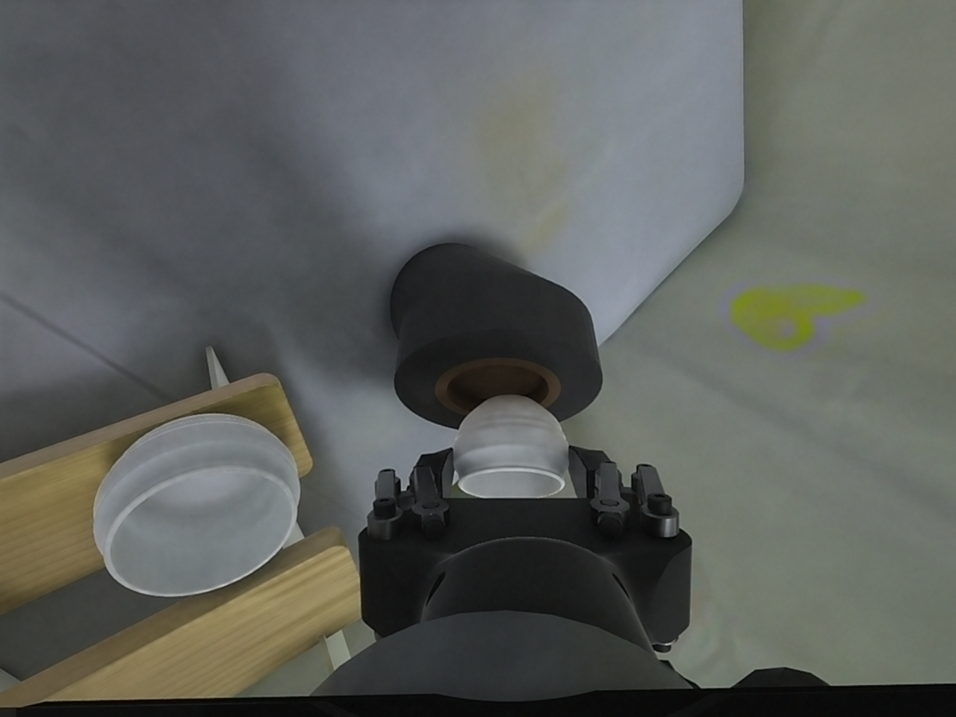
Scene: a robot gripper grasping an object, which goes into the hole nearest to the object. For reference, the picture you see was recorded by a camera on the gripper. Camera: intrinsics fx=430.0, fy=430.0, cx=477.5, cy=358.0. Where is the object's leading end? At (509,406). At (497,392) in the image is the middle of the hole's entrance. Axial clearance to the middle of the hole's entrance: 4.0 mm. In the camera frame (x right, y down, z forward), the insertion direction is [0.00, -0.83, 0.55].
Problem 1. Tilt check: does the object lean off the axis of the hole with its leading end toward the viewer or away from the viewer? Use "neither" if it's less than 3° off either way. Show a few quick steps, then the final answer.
If it were straight, the object would be seen about 63° from end-on
It's seen about 64° from end-on
Its back end leans 64 - 63 = 1° away from the viewer, so its leading end points toward the viewer
Answer: neither

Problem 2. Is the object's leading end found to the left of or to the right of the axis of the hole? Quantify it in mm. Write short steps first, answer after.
Leading end at (509,406), hole at (497,392)
Gap along the axis ≈ 4.0 mm
Pushed straight in, it lands at (508,400)
Its miss has a component of 10.9 px to the right
Scale that way ≈ 1.79 px/mm
Offset = 10.9 / 1.79 = 6.1 mm
Answer: Right, 6.1 mm

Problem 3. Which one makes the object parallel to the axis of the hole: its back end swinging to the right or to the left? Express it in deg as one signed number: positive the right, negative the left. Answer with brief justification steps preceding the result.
Leading end at (509,406)
30 mm back along its center line: (510,458)
If it were straight, that would be at (511,458)
The difference has a component of 0.8 px to the left
At about 1.91 px/mm, that's 0.8 / 1.91 = 0.4 mm
Its back end leans asin(0.4 / 30) = 1° that way, so its leading end points to the right
Answer: 1

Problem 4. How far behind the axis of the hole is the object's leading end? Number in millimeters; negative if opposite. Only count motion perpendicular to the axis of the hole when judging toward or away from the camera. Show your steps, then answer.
Leading end at (509,406), hole at (497,392)
Gap along the axis ≈ 4.0 mm
Pushed straight in, it lands at (508,400)
Its miss has a component of 8.7 px away from the viewer
Scale that way ≈ 0.86 px/mm
Offset = 8.7 / 0.86 = 10.1 mm
Answer: 10.1
